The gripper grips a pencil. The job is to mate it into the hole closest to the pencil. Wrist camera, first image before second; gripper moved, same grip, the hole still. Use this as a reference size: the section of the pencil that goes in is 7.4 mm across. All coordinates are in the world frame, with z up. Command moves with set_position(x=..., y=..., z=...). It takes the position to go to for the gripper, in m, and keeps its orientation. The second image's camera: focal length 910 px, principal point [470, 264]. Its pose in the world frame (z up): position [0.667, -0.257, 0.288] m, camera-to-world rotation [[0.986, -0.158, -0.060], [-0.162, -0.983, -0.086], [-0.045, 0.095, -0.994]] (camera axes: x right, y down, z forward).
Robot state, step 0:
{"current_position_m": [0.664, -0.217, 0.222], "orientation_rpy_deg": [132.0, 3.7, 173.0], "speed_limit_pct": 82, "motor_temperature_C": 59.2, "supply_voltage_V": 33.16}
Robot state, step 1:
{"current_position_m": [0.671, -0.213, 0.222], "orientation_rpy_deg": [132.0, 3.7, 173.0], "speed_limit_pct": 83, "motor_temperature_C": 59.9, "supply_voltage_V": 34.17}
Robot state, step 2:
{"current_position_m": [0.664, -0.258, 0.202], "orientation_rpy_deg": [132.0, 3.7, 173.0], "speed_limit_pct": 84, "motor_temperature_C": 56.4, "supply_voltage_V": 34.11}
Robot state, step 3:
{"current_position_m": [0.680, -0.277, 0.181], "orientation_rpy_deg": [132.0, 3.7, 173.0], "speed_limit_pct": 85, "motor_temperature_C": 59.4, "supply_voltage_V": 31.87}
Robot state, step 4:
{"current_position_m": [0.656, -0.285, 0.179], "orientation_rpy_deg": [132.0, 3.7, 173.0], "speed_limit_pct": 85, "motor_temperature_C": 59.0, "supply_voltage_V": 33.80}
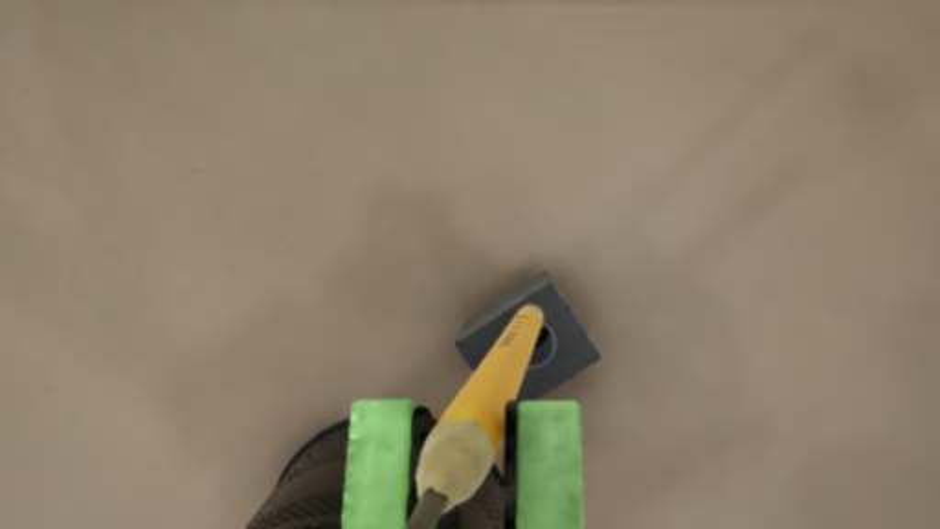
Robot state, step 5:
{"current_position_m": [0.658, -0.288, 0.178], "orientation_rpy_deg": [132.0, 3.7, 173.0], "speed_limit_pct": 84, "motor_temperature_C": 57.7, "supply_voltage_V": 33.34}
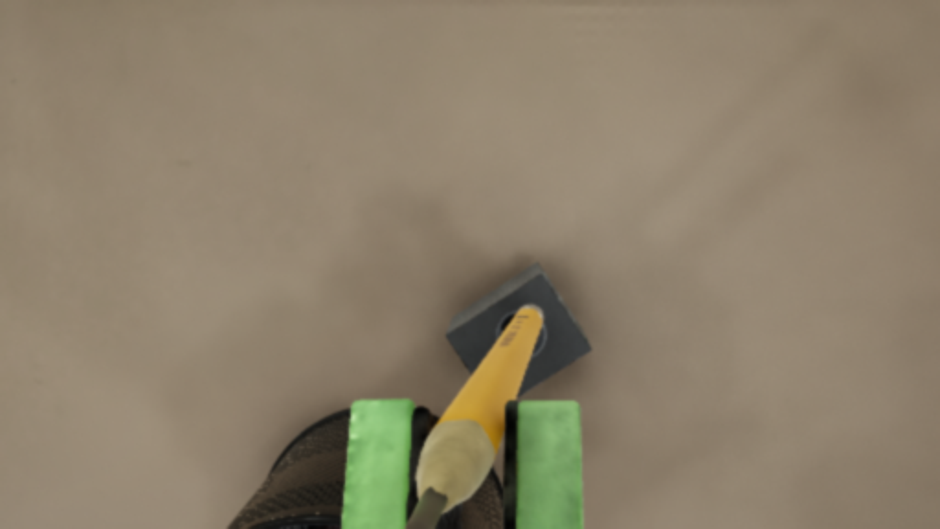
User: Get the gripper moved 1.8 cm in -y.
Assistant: set_position(x=0.658, y=-0.306, z=0.178)
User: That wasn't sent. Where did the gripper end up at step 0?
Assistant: [0.664, -0.217, 0.222]
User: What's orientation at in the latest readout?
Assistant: [132.0, 3.7, 173.0]
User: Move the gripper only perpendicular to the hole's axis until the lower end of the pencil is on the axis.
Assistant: set_position(x=0.654, y=-0.294, z=0.178)
